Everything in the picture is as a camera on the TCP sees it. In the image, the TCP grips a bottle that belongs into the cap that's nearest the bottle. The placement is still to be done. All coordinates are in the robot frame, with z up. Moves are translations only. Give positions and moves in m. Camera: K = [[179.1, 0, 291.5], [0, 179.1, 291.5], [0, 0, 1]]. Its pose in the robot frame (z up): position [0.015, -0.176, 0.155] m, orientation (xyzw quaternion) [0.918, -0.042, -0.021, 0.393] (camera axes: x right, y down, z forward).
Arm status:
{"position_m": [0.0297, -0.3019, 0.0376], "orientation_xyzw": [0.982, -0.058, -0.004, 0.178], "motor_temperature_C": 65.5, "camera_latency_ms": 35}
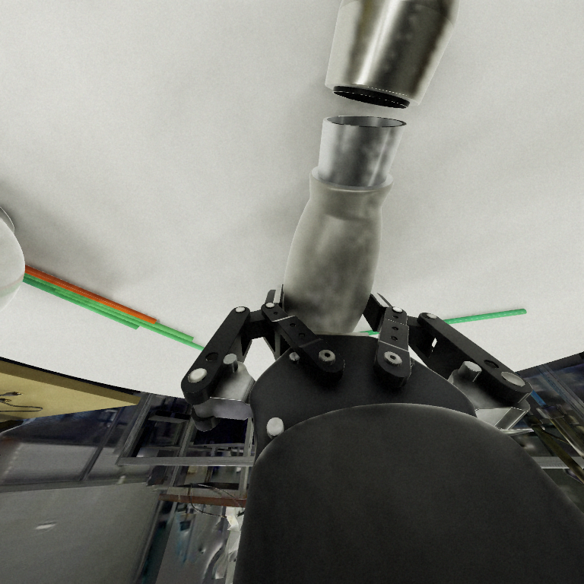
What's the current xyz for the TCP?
[0.0297, -0.3019, 0.0376]
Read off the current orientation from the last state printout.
[0.982, -0.058, -0.004, 0.178]
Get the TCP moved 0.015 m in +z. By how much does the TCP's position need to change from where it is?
[0.0000, 0.0000, 0.0150]
